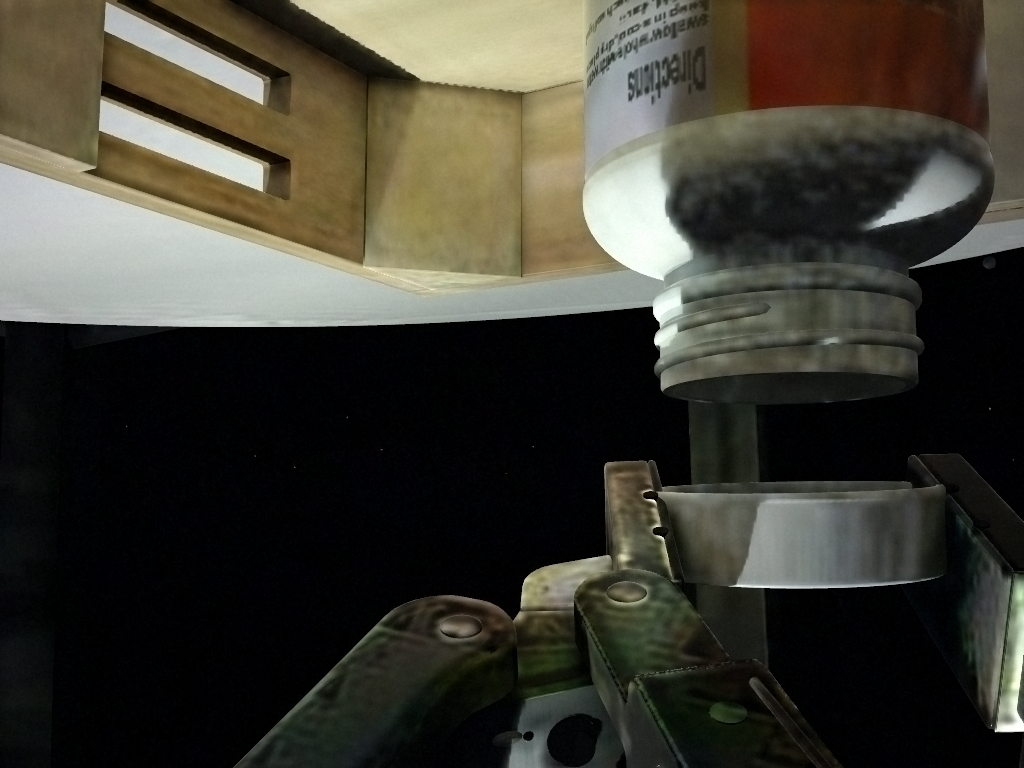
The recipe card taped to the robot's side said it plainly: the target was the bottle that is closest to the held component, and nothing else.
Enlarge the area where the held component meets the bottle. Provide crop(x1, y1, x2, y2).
crop(594, 250, 1024, 680)
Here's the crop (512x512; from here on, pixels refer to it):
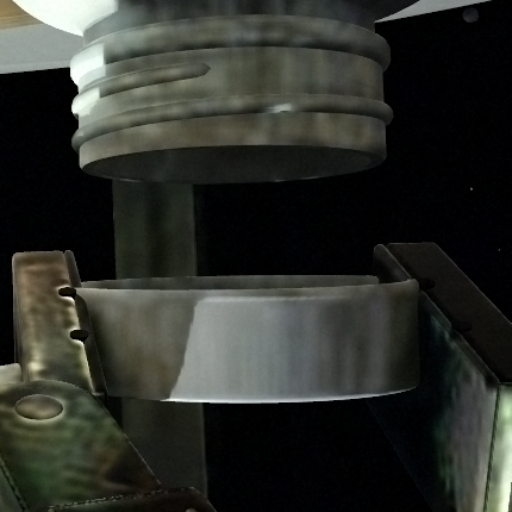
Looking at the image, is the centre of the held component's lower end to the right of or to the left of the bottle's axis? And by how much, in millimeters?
right, 0.1 mm
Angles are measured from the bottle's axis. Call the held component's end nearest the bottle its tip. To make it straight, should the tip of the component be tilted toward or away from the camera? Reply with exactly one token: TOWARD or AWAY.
AWAY
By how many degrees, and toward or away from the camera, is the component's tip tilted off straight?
5 degrees, toward the camera.
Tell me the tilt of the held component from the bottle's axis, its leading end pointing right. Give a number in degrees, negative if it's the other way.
0
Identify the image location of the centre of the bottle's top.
(229, 166)
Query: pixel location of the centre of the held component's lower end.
(234, 281)
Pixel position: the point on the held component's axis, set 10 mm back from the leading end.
(237, 369)
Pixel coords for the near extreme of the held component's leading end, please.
(234, 290)
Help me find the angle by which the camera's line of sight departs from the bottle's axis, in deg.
83°
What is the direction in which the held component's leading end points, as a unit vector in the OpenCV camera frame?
[-0.03, -1.00, 0.05]
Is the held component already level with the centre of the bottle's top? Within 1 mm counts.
no
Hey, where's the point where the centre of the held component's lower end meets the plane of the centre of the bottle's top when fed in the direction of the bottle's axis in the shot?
(230, 166)
